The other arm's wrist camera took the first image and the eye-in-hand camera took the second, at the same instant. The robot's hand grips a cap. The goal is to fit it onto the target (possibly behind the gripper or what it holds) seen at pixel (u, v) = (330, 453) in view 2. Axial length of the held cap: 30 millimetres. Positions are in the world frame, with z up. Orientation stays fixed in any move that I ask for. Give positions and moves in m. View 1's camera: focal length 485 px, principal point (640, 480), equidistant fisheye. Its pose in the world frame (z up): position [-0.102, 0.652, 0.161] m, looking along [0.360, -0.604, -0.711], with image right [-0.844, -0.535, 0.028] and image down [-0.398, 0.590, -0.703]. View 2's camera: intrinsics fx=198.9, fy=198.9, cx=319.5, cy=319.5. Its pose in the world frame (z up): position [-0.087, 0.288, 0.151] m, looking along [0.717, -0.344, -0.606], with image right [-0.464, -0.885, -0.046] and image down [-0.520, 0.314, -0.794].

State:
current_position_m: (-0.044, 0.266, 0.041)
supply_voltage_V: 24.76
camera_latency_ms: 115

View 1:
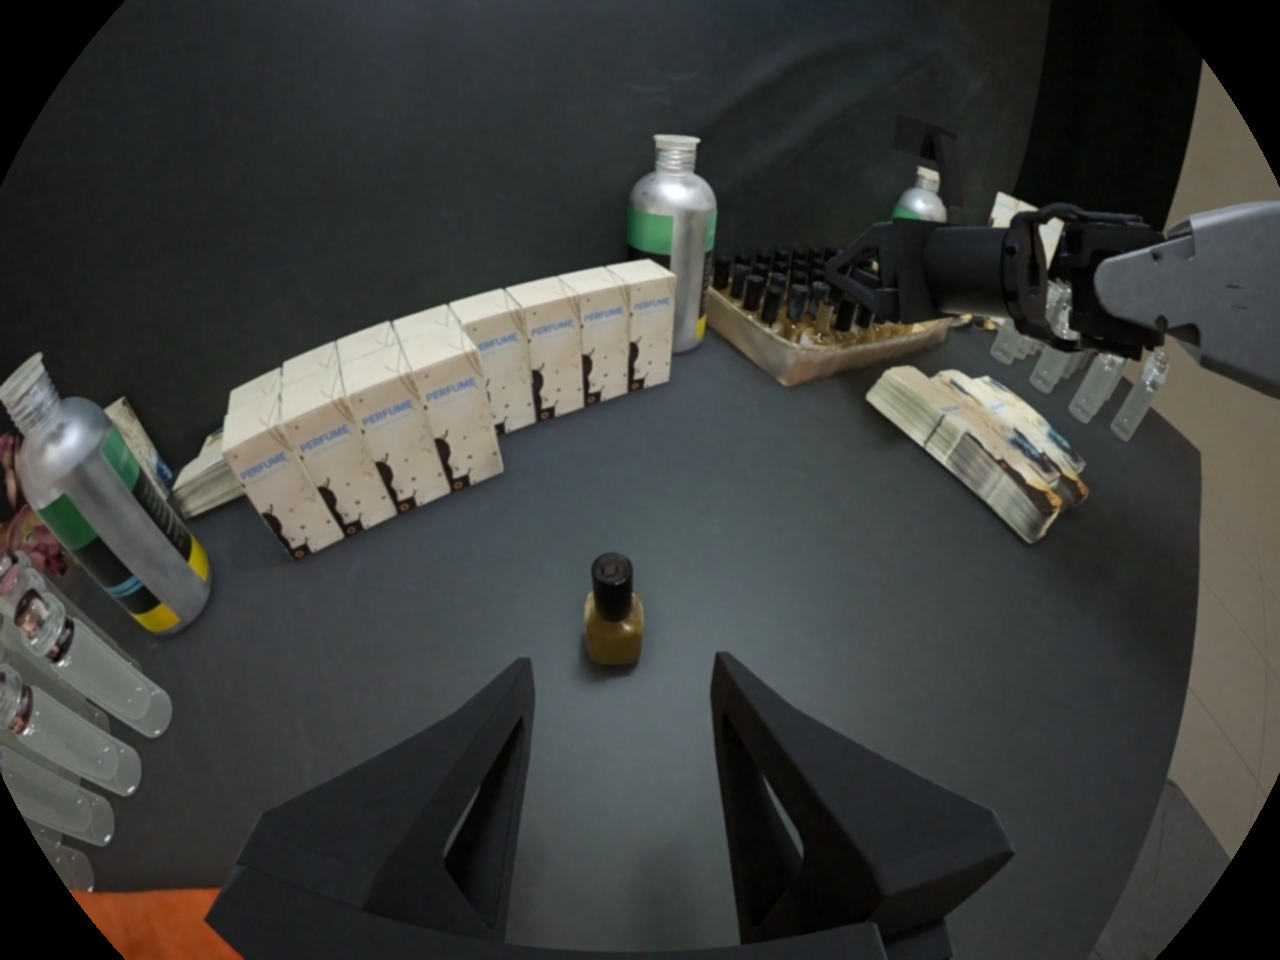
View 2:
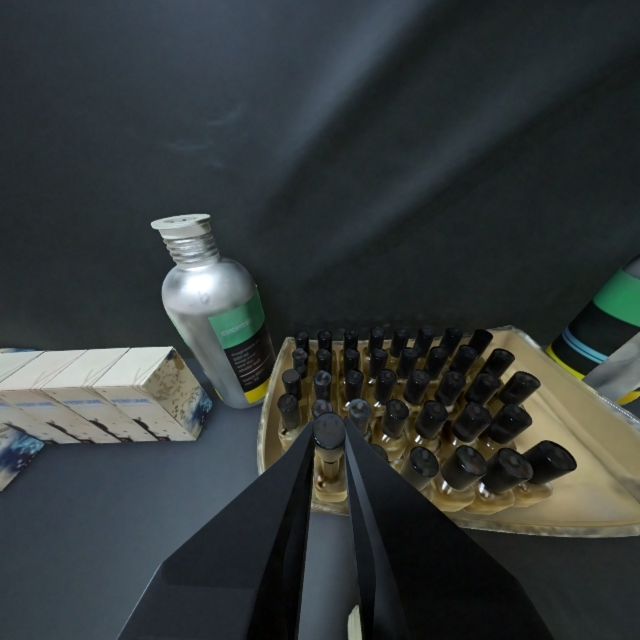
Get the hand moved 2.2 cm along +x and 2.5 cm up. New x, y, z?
(-0.022, 0.266, 0.066)
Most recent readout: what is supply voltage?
24.76 V
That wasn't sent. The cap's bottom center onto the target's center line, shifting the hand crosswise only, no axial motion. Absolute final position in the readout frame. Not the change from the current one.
(-0.042, 0.265, 0.041)
